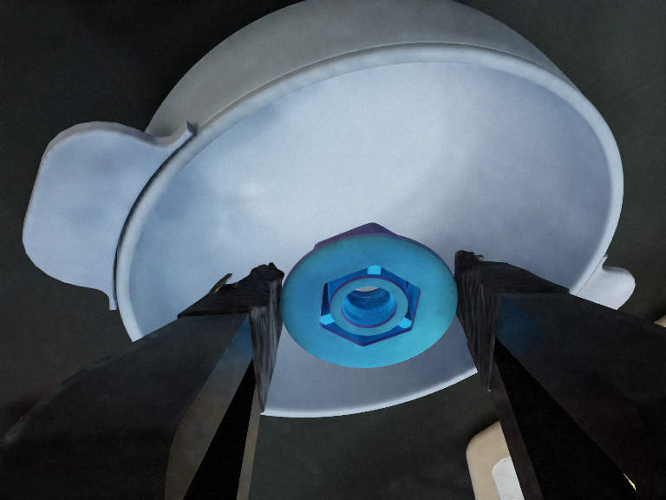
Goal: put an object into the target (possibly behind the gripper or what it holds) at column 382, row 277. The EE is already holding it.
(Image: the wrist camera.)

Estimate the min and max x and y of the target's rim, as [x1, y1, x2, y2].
[131, 62, 611, 410]

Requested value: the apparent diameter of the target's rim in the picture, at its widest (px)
495 px

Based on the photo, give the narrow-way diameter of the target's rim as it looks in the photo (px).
324 px

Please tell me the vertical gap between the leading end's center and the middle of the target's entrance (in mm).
4.8 mm

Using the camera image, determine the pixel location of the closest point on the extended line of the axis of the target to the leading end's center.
x=387, y=292

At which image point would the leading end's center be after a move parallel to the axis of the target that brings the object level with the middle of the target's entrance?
x=360, y=255

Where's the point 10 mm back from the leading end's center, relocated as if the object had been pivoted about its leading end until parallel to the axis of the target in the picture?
x=376, y=305

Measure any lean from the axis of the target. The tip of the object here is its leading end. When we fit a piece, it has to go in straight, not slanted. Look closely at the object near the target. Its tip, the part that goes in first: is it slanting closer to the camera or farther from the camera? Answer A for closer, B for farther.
B

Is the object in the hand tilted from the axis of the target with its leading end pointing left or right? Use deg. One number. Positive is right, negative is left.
8

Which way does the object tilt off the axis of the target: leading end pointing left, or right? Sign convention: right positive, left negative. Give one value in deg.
8

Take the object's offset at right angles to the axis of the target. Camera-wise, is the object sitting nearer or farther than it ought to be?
nearer

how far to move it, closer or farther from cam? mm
farther, 9.8 mm

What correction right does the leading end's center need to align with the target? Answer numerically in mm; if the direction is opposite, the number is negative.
3.1
